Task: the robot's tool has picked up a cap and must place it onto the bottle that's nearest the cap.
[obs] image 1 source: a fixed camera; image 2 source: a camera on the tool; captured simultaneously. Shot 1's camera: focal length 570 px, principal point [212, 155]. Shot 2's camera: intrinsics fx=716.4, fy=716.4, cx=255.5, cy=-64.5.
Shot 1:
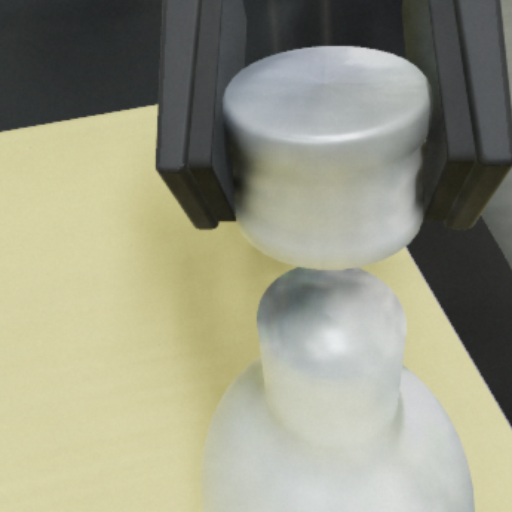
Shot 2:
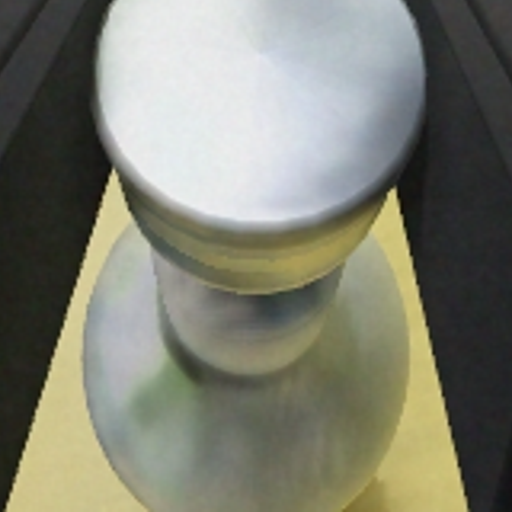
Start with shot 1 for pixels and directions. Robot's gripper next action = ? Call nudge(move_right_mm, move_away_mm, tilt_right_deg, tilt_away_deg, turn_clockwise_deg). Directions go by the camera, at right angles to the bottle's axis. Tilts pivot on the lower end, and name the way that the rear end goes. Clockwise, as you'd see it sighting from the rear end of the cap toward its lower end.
nudge(0.4, -0.1, 1, -4, 0)
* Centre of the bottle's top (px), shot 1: [329, 316]
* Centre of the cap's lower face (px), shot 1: [326, 211]
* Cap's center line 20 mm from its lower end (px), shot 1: [323, 98]
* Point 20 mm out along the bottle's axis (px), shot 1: [328, 238]
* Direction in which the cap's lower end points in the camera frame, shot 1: [0.13, 0.84, 0.53]
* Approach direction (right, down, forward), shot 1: [0.13, 0.80, 0.58]
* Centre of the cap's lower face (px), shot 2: [254, 149]
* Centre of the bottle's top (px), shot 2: [249, 229]
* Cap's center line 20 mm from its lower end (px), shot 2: [259, 66]
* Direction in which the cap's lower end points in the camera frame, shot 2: [-0.02, 0.60, 0.80]
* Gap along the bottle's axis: 26.0 mm
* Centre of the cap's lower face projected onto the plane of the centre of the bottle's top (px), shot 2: [251, 230]
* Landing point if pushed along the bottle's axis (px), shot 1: [327, 315]
